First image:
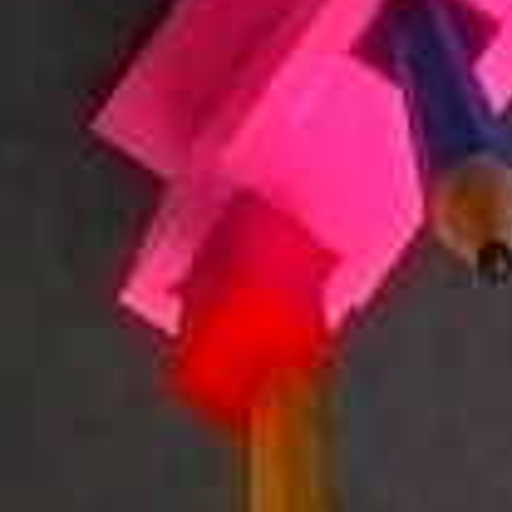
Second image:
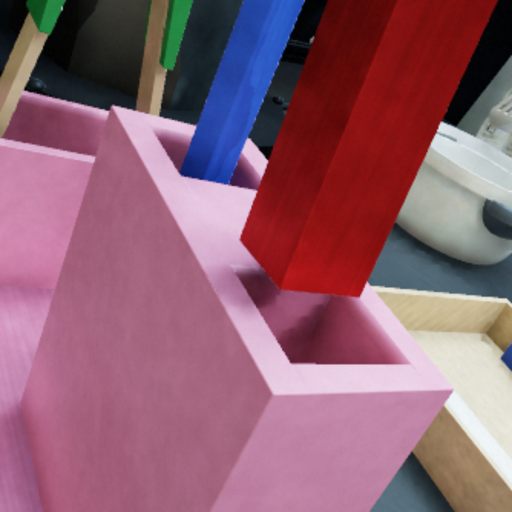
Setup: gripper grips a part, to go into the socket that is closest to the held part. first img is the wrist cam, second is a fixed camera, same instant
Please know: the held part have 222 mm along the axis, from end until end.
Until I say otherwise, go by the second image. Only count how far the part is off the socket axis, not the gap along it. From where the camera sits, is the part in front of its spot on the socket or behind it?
behind
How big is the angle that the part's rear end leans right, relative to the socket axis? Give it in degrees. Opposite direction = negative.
-4
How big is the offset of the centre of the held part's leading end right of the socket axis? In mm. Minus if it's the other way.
-6.2
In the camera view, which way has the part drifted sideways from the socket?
To the left
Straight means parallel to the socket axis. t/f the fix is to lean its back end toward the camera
true
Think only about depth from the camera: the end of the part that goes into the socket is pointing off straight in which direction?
Toward the camera
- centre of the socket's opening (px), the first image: (255, 272)
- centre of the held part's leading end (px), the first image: (253, 245)
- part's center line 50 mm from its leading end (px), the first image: (250, 339)
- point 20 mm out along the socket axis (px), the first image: (247, 317)
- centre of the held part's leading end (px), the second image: (298, 269)
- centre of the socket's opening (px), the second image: (320, 313)
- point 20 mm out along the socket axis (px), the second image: (378, 205)
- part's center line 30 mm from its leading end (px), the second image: (376, 82)
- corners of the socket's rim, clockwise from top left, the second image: (233, 266), (341, 277), (407, 362), (292, 361)
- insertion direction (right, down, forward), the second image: [-0.42, 0.79, 0.44]
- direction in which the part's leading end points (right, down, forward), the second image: [-0.37, 0.85, 0.37]
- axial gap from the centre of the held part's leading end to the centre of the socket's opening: 4.5 mm
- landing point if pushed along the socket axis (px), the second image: (287, 292)
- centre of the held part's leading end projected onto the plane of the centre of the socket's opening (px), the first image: (255, 236)
